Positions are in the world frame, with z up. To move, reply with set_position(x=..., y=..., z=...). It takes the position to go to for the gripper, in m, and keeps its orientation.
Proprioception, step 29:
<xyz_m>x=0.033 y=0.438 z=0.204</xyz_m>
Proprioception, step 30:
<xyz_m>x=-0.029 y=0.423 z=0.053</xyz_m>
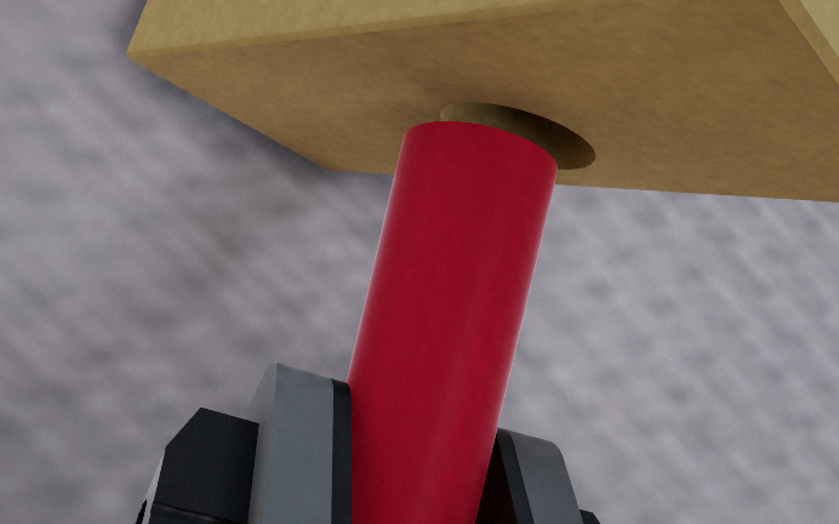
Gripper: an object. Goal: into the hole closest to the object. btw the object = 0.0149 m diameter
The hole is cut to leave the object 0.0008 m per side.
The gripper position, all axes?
x=-0.029 y=0.423 z=0.053
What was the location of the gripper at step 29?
x=0.033 y=0.438 z=0.204
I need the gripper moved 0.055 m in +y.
set_position(x=-0.029, y=0.478, z=0.053)
